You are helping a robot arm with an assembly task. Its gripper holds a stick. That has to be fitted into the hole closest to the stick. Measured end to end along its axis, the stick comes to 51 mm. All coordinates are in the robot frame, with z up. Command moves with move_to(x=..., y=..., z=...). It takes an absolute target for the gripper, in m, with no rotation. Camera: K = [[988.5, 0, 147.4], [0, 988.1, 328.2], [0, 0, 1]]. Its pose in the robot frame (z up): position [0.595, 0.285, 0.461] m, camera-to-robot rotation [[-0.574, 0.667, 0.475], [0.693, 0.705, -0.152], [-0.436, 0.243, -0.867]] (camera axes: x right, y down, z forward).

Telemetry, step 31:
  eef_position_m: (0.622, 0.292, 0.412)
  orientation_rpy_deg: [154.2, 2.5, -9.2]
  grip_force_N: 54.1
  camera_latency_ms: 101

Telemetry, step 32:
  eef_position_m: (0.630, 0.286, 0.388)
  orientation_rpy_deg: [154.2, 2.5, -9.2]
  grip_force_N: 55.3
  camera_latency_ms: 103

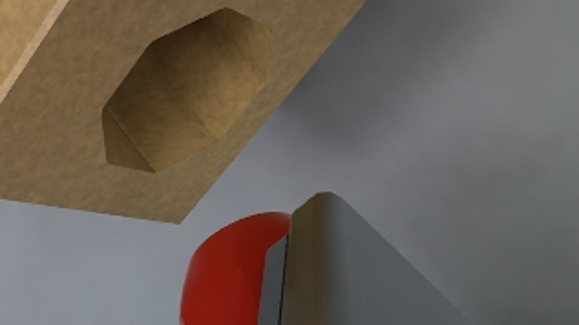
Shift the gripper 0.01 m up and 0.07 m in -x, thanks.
move_to(x=0.560, y=0.286, z=0.398)
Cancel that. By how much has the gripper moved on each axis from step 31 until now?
(0.008, -0.006, -0.024)
